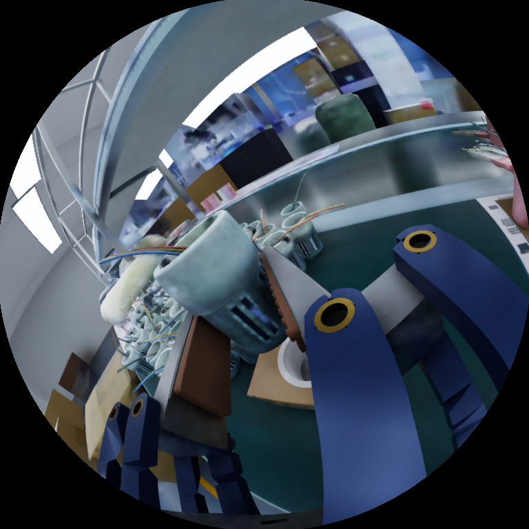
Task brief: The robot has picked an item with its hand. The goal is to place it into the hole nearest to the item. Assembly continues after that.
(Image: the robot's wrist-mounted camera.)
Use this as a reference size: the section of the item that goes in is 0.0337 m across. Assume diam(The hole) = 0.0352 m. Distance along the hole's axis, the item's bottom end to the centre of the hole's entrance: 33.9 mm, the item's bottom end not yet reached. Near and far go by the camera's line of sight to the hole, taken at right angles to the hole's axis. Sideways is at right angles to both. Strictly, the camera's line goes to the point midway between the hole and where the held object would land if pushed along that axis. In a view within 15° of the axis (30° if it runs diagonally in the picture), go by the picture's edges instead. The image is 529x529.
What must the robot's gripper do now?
Move the item 4.9 mm to the right and 9.0 mm toward the viewer. Then guide it straight in.
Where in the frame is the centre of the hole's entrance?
[310, 352]
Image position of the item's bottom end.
[265, 322]
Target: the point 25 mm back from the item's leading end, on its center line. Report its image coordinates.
[232, 290]
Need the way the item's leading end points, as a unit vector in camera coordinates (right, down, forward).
[0.53, 0.70, 0.48]
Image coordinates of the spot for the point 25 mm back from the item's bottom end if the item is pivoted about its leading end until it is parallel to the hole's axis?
[232, 290]
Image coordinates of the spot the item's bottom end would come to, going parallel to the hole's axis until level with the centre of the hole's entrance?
[295, 349]
